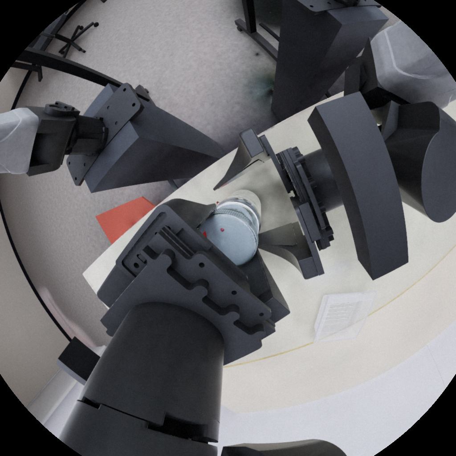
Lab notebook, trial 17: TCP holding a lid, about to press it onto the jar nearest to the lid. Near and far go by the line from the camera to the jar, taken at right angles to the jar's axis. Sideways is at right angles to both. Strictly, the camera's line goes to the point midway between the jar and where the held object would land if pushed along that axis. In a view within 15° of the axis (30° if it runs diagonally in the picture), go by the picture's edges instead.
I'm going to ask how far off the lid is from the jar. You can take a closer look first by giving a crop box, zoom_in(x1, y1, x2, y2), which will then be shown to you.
zoom_in(190, 190, 290, 290)
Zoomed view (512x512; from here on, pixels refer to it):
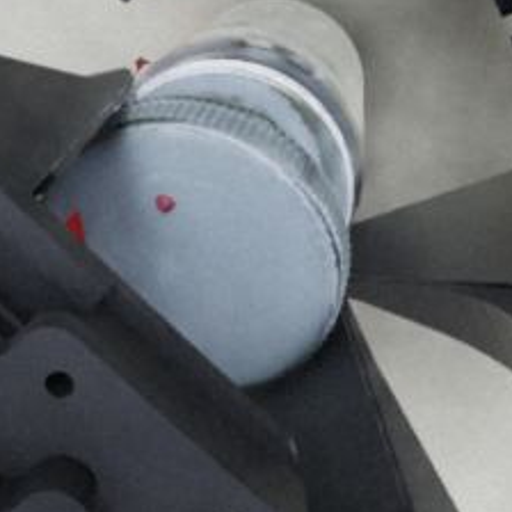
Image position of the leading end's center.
[197, 238]
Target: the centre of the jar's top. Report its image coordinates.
[219, 196]
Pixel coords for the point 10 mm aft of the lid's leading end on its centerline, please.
[180, 269]
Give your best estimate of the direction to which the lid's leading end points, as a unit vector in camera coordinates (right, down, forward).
[0.27, -0.45, 0.85]
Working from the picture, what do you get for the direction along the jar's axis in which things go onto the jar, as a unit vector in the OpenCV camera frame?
[0.17, -0.29, 0.94]
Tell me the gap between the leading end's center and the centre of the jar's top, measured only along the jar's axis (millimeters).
6.7
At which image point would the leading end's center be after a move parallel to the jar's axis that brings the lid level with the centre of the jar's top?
[203, 226]
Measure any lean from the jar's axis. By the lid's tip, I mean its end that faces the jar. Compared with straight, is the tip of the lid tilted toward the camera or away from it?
The tip is tilted 12° toward the camera.
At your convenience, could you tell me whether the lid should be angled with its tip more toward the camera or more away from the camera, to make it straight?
Away
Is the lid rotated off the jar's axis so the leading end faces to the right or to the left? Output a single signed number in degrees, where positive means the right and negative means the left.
1
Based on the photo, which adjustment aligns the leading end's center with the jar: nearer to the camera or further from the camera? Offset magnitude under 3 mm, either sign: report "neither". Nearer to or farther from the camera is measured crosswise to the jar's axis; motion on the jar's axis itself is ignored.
Nearer
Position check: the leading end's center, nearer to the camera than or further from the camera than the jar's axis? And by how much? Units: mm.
6.2 mm further
